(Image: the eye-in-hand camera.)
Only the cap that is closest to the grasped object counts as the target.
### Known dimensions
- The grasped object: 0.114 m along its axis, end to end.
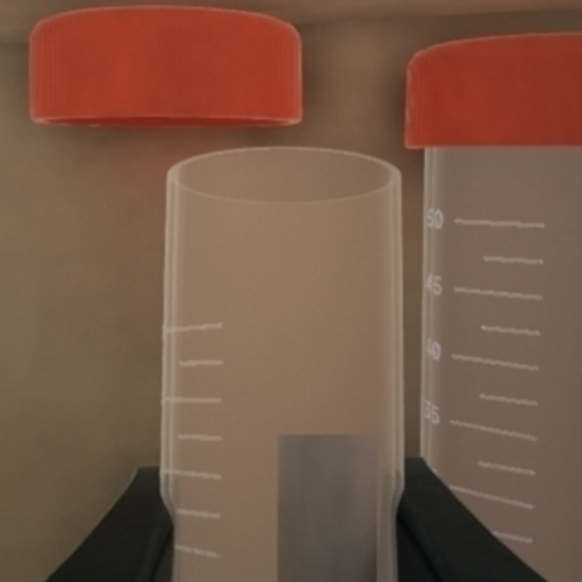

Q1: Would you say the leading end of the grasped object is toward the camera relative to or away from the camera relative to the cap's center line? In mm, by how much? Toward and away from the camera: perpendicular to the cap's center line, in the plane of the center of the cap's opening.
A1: Can't tell exactly from this view: probably between 6 mm toward and 5 mm away. A closer look or another angle would help.

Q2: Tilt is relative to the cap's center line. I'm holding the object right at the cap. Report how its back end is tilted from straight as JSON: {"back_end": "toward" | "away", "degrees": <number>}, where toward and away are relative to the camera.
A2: {"back_end": "toward", "degrees": 15.1}

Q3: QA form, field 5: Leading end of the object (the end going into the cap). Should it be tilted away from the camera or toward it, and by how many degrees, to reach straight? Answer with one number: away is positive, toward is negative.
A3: -15.1°

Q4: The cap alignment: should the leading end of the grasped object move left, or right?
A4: left

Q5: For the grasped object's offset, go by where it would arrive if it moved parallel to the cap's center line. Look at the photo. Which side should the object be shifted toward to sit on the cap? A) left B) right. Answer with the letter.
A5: A

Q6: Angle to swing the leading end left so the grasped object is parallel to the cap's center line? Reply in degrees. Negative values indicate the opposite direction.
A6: 1.1

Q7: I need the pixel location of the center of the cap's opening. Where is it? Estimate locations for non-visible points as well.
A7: (168, 122)

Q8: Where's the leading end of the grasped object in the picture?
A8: (283, 178)

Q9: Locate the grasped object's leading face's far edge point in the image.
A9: (276, 203)

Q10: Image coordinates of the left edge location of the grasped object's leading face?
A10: (167, 176)

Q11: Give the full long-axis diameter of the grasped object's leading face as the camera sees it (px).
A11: 231 px

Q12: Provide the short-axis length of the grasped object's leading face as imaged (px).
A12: 57 px

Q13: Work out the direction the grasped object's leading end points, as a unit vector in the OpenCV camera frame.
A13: [0.01, -0.99, 0.17]

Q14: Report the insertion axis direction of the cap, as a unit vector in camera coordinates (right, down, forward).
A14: [0.00, -1.00, -0.10]

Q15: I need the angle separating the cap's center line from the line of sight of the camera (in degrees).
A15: 87.6°

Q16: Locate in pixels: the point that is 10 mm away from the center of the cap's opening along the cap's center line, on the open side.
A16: (168, 198)

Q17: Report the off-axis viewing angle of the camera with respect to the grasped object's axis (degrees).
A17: 76.0°

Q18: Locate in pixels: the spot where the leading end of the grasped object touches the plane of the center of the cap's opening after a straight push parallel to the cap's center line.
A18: (283, 121)

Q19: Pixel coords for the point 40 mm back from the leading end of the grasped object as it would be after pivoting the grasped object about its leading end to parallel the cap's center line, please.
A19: (282, 479)
